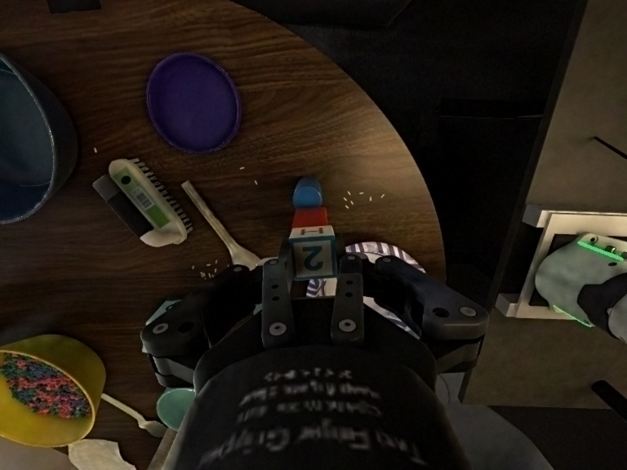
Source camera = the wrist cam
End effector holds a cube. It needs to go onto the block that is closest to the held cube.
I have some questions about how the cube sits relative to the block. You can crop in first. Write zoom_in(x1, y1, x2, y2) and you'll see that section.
zoom_in(260, 180, 360, 280)
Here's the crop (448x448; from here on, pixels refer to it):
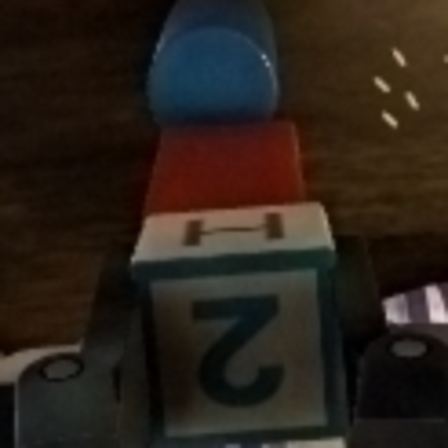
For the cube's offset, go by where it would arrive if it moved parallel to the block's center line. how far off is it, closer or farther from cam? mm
closer, 3 mm
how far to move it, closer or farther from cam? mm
farther, 3 mm
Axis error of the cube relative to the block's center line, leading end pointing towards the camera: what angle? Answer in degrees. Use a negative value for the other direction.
-6
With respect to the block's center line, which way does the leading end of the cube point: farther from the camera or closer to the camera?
farther
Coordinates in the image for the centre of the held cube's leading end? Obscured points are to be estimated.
(241, 293)
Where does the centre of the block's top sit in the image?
(228, 288)
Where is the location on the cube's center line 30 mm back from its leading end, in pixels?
(240, 352)
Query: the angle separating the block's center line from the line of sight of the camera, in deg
22°
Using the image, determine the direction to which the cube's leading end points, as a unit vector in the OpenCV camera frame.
[0.00, -0.26, 0.97]
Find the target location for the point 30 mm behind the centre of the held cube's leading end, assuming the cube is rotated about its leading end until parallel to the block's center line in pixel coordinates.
(240, 370)
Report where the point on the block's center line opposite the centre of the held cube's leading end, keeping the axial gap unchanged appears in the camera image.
(227, 308)
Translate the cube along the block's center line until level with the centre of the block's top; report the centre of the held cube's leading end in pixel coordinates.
(241, 273)
